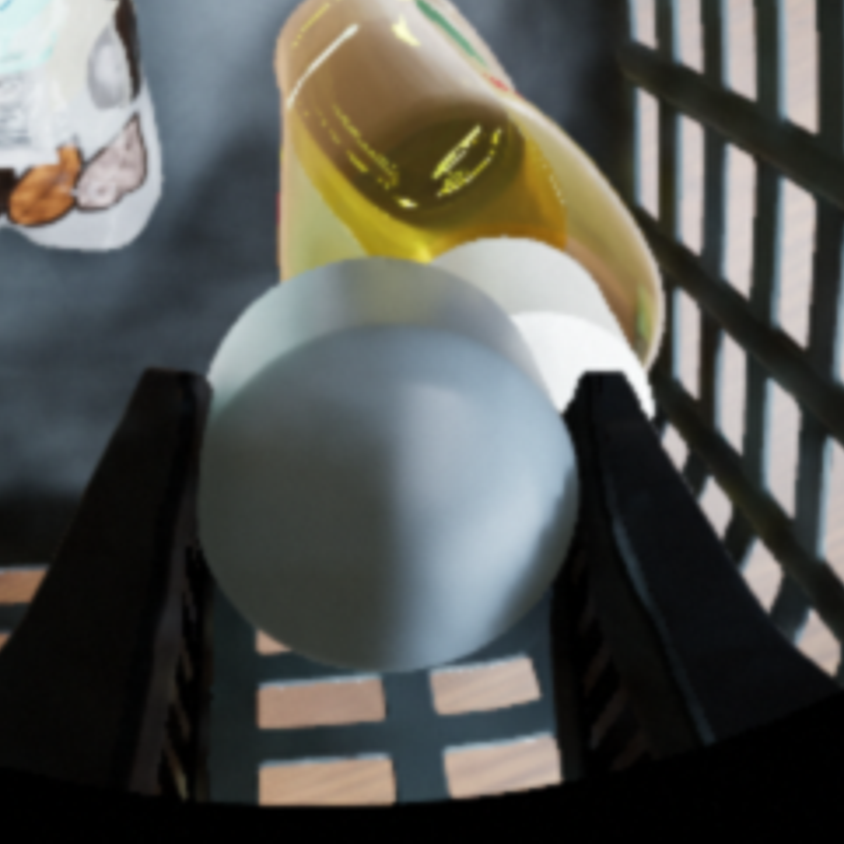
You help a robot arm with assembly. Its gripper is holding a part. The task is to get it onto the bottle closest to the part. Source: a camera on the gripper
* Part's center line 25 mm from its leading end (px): (392, 535)
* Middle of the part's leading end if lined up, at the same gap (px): (542, 465)
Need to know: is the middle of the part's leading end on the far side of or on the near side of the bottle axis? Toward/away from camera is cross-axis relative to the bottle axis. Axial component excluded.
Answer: Near side
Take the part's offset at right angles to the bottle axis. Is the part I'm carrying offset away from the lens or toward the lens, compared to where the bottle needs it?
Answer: It's offset toward the lens.
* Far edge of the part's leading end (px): (415, 562)
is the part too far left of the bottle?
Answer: yes
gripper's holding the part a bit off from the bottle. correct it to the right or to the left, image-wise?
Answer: to the right
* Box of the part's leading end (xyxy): [203, 257, 542, 567]
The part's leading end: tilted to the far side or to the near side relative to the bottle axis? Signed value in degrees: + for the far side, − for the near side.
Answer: +5
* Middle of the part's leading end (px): (374, 419)
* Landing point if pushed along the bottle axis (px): (369, 388)
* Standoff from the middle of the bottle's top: 7.0 mm
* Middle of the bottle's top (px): (530, 434)
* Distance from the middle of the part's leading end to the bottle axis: 18.3 mm
